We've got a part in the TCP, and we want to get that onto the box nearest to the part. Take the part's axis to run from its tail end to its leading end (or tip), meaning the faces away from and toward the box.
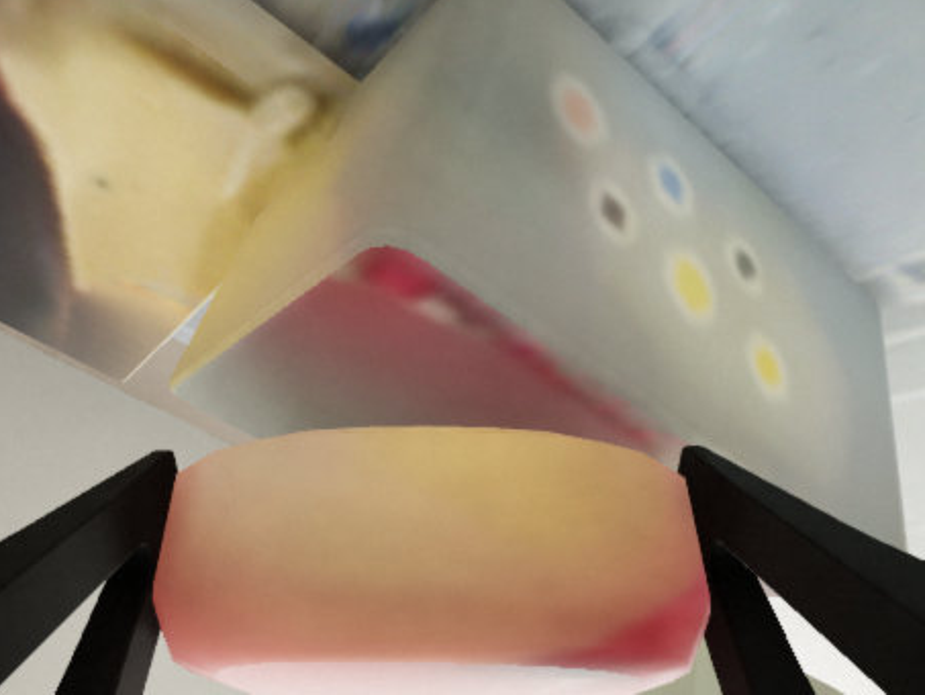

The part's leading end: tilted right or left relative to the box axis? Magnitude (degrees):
15° left
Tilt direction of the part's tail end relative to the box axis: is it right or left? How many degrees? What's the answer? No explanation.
15° right
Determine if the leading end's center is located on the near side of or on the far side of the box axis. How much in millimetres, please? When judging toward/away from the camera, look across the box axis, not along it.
6 mm to the far side
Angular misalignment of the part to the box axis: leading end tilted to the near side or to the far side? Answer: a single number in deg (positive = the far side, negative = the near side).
0
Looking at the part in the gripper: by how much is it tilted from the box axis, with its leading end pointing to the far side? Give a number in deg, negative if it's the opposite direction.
0
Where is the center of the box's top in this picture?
(508, 486)
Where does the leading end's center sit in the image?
(427, 551)
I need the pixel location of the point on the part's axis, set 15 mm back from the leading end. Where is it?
(427, 626)
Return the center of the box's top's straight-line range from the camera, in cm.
16.1 cm
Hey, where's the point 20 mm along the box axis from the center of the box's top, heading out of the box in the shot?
(489, 577)
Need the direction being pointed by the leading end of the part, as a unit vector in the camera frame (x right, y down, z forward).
[0.02, -0.83, 0.55]
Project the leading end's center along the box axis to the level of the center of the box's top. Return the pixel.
(446, 478)
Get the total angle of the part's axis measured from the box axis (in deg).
15
